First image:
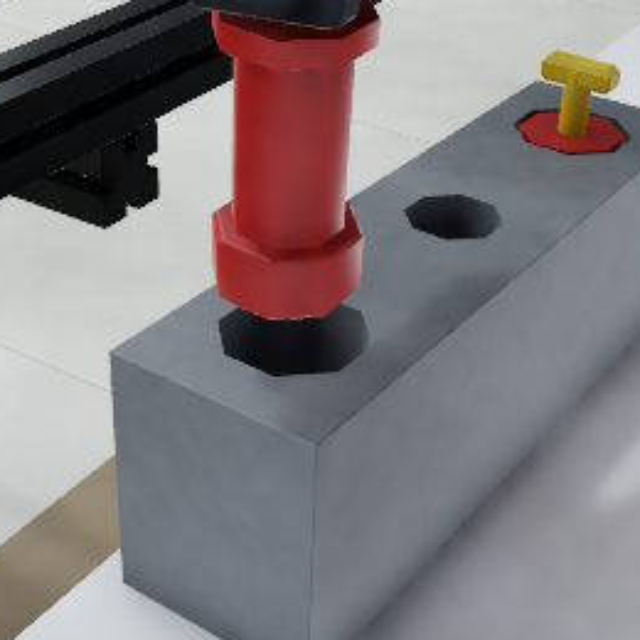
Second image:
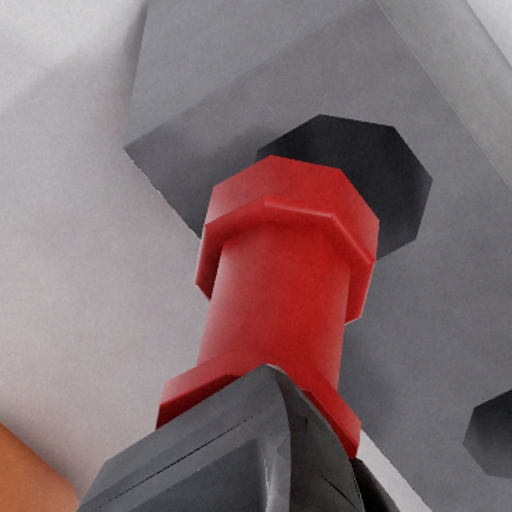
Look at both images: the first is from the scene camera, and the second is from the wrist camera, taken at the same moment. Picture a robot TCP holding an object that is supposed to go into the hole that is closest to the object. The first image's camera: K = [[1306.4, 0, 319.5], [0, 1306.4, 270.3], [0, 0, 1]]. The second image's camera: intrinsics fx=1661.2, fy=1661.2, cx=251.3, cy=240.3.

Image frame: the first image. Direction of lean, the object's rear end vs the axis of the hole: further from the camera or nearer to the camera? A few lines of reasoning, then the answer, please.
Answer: Leading end at [284, 280]
30 mm back along its center line: [292, 81]
If it were straight, that would be at [289, 73]
The difference has a component of 7.4 px nearer to the camera
At about 3.03 px/mm, that's 7.4 / 3.03 = 2.4 mm
Its rear end leans asin(2.4 / 30) = 5° that way, so its leading end points further from the camera
Final answer: nearer

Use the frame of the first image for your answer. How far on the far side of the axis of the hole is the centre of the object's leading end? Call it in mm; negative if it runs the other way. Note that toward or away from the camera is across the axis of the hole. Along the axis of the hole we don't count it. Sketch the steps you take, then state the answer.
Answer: The first image: leading end at [284, 280], hole at [294, 332]
The second image: leading end at [291, 227], hole at [338, 195]
Let g be the gap along the axis, d the offset away from the first image's camera, and s the offset to the right in the first image
s ≈ -1.5 mm
In the first image it looks 7.0 mm out along the axis: 0.84 g + 0.54 d = 7.0
In the second image it looks -5.4 mm across the axis (right is positive): 0.92 d - 0.38 s = -5.4
Solving: g = 12.5 mm, d = -6.5 mm
Final answer: -6.5

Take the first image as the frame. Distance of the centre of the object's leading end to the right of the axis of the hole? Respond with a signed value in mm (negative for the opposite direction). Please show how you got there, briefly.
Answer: Leading end at [284, 280], hole at [294, 332]
Gap along the axis ≈ 12.5 mm
Pushed straight in, it lands at [283, 357]
Its miss has a component of 10.7 px to the left
Scale that way ≈ 7.01 px/mm
Offset = 10.7 / 7.01 = 1.5 mm
Final answer: -1.5
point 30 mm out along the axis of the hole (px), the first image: [299, 143]
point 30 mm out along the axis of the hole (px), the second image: [341, 348]
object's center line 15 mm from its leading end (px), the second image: [278, 303]
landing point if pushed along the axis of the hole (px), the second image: [292, 169]

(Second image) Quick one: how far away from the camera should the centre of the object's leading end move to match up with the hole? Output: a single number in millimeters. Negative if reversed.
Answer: 3.7

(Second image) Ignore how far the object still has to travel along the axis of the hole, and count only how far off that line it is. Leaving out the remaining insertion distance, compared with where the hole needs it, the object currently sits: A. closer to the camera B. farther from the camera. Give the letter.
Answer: A
